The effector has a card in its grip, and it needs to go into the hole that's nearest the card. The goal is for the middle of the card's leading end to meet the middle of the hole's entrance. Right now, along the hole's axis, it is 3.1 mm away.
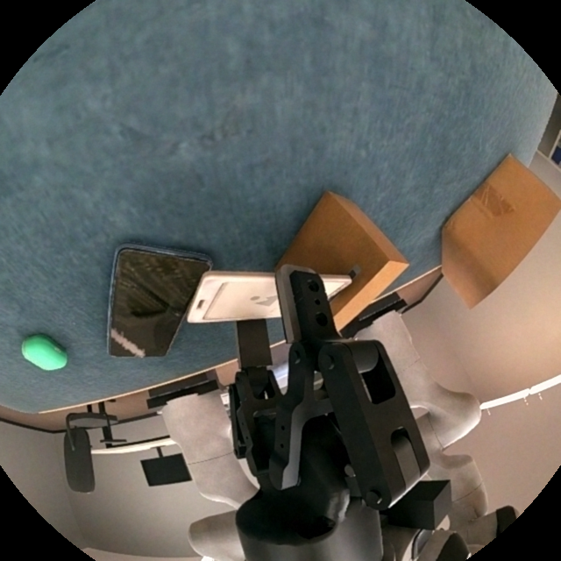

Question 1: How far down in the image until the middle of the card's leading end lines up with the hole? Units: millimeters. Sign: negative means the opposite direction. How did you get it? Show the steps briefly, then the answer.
Leading end at (326, 297), hole at (330, 297)
Gap along the axis ≈ 3.1 mm
Pushed straight in, it lands at (329, 296)
Its miss has a component of 0.9 px up in the image
Scale that way ≈ 1.36 px/mm
Offset = 0.9 / 1.36 = 0.7 mm
Answer: 0.7
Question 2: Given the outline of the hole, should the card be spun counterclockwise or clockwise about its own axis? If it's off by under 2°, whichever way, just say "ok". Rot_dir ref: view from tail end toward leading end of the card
counterclockwise
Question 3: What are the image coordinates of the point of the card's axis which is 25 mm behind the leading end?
(299, 298)
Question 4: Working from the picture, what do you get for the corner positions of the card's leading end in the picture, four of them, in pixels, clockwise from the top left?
(305, 309), (350, 275), (353, 281), (306, 314)
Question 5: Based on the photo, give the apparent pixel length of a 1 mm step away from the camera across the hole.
1.0
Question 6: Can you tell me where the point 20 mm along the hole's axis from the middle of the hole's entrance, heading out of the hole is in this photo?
(311, 299)
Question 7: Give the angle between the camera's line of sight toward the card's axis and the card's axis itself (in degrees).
46
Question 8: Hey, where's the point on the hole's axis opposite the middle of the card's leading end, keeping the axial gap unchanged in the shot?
(327, 297)
